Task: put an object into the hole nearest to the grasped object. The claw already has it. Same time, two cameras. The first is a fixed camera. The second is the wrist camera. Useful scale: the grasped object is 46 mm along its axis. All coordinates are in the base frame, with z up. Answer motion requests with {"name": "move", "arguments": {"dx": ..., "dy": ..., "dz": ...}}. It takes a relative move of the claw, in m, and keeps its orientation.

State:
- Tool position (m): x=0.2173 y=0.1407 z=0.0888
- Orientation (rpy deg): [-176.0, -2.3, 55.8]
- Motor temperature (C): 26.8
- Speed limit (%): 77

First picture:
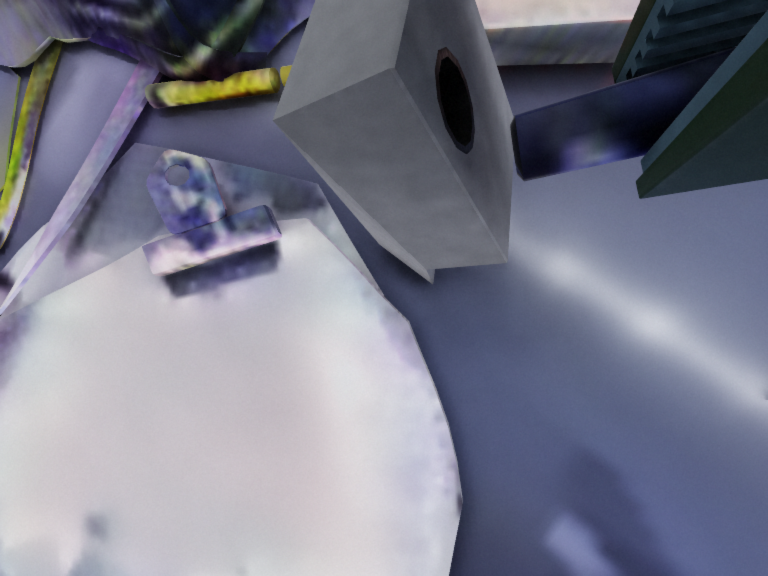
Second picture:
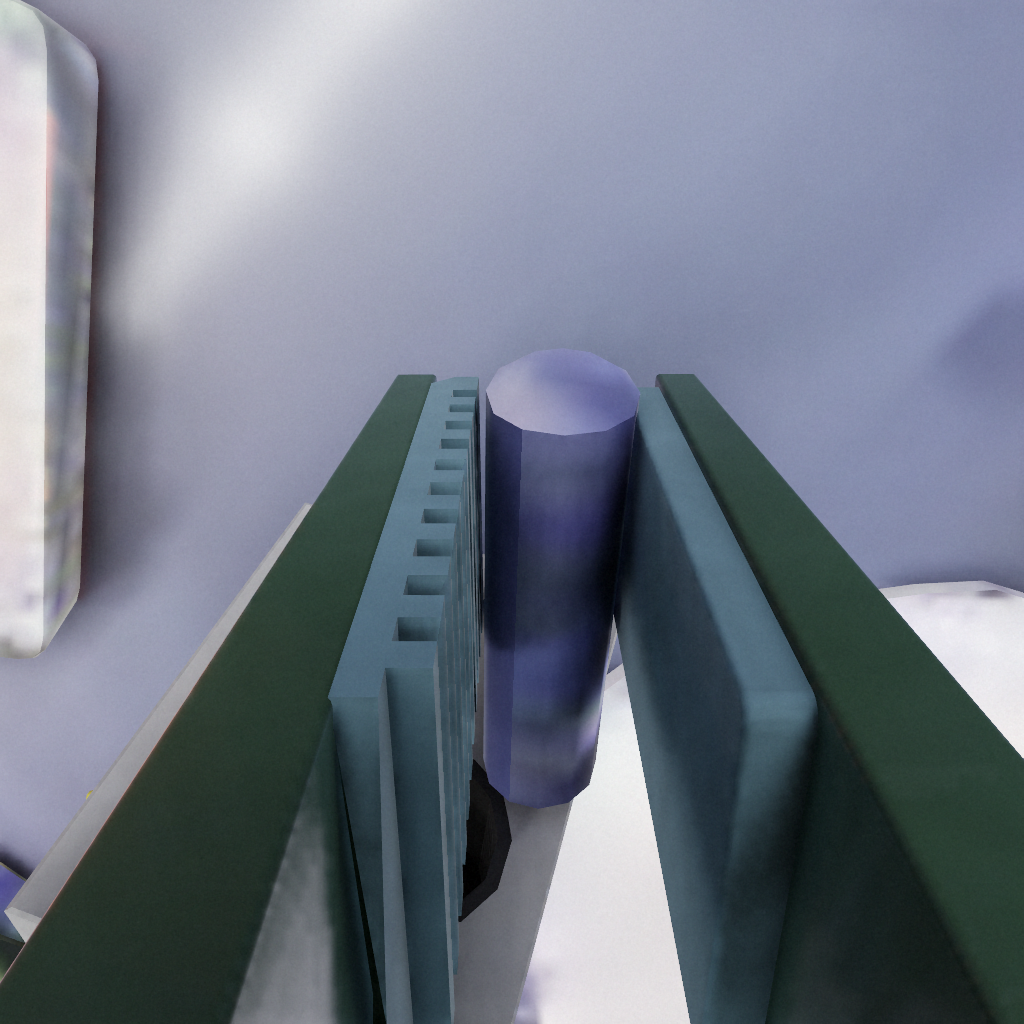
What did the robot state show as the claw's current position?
x=0.2173 y=0.1407 z=0.0888
